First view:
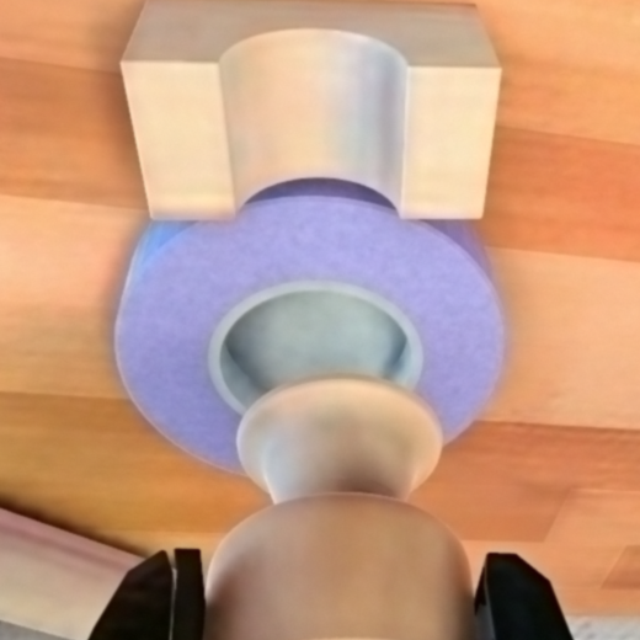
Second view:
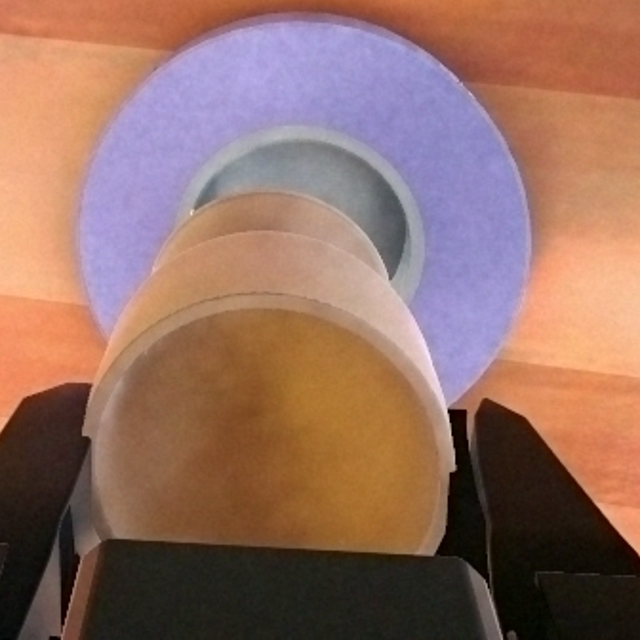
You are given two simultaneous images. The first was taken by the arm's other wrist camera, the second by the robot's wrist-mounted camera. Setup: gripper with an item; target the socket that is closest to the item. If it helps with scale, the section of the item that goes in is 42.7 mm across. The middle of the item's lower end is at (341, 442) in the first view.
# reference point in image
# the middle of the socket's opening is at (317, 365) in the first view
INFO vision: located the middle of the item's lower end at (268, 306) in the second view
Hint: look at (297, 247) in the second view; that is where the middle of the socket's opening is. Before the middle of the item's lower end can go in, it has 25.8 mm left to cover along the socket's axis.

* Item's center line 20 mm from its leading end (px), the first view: (341, 522)
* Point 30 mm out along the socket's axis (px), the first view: (318, 464)
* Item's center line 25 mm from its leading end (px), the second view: (267, 366)
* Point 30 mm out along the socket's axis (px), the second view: (295, 305)
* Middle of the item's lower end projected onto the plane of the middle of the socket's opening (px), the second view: (273, 255)
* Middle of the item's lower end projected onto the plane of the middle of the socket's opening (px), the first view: (337, 359)
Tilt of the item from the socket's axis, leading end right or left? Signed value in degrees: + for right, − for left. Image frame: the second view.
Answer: -1.4
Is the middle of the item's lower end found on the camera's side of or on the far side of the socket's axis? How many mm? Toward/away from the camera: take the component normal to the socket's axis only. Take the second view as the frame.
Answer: Far side, 2 mm
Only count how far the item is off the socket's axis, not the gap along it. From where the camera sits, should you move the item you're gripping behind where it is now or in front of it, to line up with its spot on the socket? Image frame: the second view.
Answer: In front
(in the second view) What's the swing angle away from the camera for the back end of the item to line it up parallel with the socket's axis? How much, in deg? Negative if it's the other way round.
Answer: 1.5
